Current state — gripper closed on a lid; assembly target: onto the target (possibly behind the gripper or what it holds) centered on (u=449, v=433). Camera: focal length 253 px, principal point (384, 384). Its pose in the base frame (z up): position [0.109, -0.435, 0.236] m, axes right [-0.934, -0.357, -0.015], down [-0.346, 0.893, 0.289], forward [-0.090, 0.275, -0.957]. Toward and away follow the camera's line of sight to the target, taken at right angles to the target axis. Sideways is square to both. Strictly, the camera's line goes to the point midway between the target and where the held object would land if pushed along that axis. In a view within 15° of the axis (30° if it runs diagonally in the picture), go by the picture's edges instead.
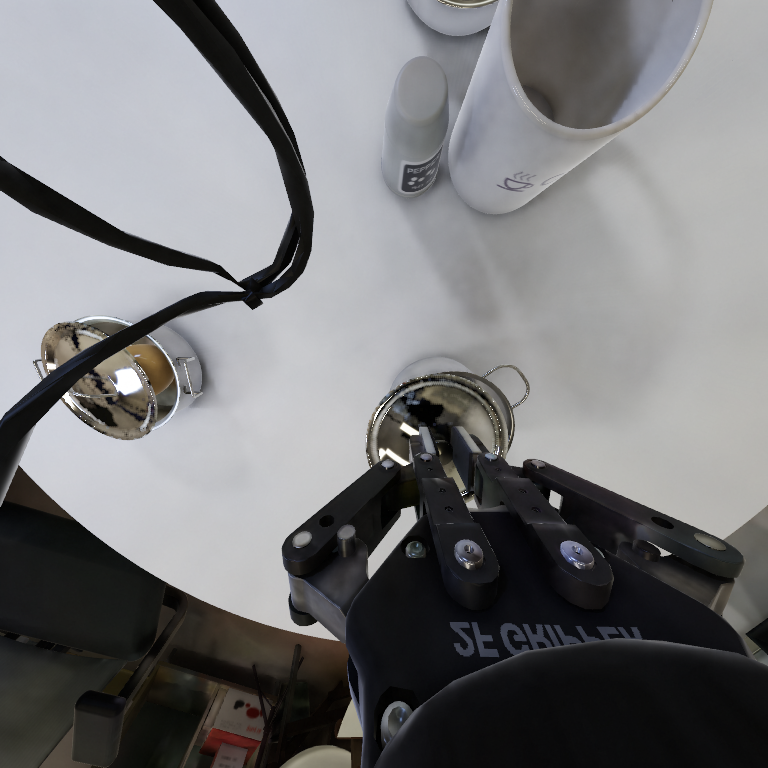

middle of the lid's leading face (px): (435, 443)
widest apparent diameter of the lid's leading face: 122 px
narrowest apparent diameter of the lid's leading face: 115 px
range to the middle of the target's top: 19.5 cm
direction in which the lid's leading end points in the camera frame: [0.01, -0.14, 0.99]
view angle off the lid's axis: 24°
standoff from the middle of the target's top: 9.7 mm
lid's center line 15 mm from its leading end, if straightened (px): (439, 455)
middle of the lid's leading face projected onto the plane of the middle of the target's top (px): (433, 436)

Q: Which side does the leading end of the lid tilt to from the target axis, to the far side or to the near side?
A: far side

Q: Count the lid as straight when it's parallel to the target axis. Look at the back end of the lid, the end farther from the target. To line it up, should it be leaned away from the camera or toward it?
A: Away

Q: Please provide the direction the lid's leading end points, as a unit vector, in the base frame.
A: [-0.05, 0.14, -0.99]

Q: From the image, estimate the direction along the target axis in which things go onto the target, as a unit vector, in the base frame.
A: [0.00, 0.00, -1.00]

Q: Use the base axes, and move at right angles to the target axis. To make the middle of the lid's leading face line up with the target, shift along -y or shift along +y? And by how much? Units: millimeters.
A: -y, 6.2 mm

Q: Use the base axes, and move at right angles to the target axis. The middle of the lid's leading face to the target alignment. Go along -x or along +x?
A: -x

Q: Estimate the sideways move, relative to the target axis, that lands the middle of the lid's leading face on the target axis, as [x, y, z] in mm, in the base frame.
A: [-10.3, -6.2, 0.0]
